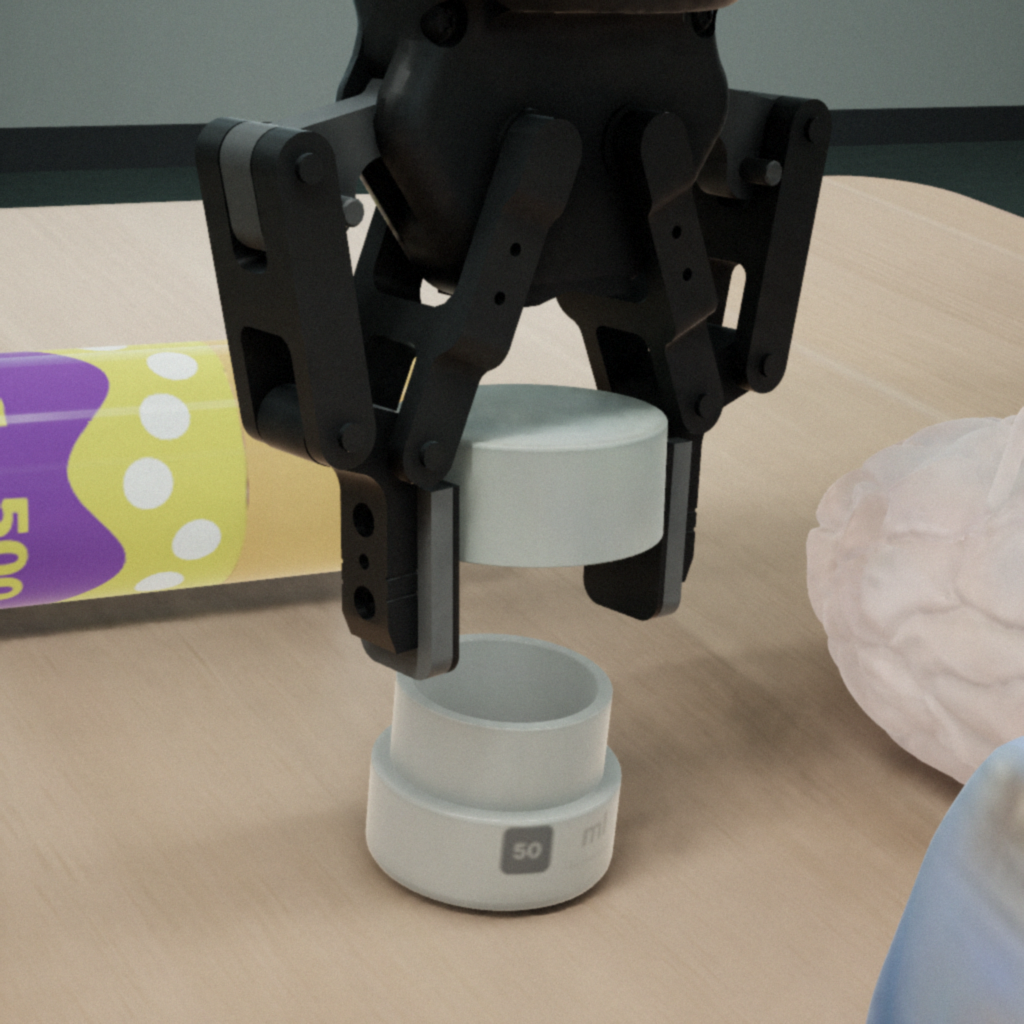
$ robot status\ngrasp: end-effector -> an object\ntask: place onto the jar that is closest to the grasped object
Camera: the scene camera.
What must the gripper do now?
Swing the object's upper end 3.9° right and 5.6° to the near side, pivoting on its lower end. Shift the object 1.4 mm left and 4.7 mm to the far side. Then push it straight on.
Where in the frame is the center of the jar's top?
(504, 678)
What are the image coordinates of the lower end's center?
(526, 527)
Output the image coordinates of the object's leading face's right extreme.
(663, 532)
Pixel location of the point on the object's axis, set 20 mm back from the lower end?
(528, 428)
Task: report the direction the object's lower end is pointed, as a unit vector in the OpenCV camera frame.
[-0.02, 0.96, 0.27]
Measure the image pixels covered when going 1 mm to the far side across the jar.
2.1
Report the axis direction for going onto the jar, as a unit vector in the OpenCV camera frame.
[-0.09, 0.93, 0.36]
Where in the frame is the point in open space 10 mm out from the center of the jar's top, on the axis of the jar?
(509, 633)
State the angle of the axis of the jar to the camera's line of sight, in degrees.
64.4°
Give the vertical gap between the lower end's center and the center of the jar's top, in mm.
35.0 mm
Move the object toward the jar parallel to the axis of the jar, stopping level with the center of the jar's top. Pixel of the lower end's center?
(510, 689)
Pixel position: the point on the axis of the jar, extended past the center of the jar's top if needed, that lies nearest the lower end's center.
(520, 518)
